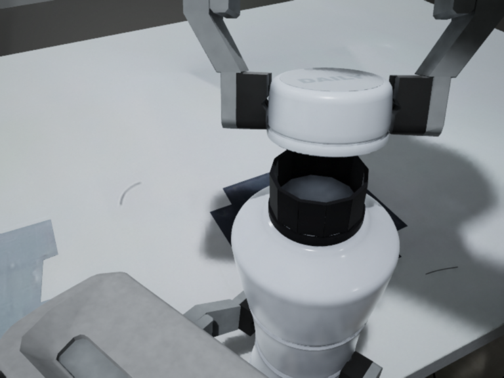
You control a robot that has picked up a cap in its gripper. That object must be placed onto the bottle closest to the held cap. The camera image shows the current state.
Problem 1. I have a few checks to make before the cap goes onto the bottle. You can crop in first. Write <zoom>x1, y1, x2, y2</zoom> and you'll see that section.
<zoom>230, 10, 430, 210</zoom>
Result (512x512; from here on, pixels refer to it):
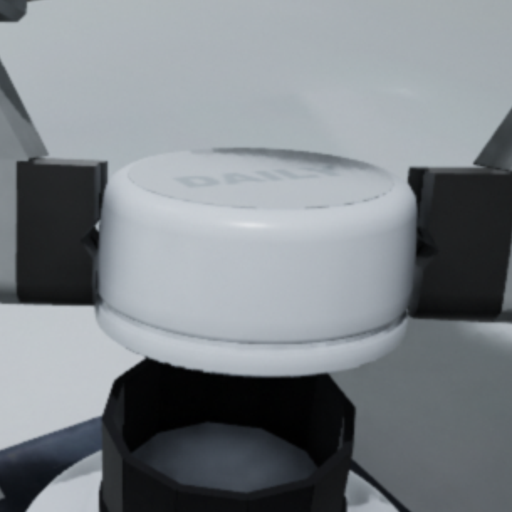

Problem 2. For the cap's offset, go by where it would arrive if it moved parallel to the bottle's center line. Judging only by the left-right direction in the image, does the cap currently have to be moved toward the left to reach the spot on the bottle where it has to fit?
Yes

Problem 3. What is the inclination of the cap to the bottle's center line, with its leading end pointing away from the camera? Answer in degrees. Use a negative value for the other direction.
-14

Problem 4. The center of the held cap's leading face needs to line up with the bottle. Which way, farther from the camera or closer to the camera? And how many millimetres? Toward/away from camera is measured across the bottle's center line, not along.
4.6 mm closer

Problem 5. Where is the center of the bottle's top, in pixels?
[228, 413]

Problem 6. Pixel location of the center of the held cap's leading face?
[247, 319]

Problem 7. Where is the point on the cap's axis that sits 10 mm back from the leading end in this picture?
[253, 245]

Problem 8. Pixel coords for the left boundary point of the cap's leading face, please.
[96, 310]

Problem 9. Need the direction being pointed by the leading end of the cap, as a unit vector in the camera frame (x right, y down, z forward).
[0.00, 0.89, 0.46]

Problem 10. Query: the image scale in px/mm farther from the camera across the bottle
4.6

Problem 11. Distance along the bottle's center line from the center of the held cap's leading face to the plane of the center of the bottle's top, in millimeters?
12.4 mm

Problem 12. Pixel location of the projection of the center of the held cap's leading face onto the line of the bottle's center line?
[235, 338]

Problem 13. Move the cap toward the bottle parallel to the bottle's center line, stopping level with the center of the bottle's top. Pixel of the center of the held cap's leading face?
[240, 393]
